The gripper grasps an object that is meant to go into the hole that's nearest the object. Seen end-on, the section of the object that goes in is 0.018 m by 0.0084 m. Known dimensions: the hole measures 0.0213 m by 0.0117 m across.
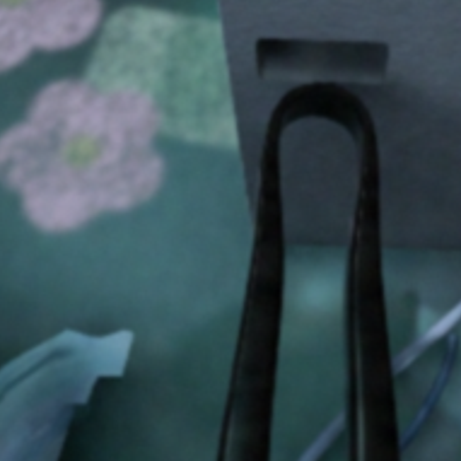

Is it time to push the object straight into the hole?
Not yet. Twist the object 6° counterclockwise, as seen from its tail end. Then push it straight in.
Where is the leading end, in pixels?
[321, 95]
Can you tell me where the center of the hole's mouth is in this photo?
[322, 61]
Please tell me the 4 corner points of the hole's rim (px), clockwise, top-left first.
[254, 38], [390, 42], [384, 84], [258, 79]
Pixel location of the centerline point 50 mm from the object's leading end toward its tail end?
[310, 412]
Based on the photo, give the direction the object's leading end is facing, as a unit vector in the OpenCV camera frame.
[0.03, -0.91, 0.41]
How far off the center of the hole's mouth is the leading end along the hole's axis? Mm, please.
6 mm
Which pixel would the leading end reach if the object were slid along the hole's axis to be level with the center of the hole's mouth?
[322, 61]
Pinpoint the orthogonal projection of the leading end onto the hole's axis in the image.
[320, 95]
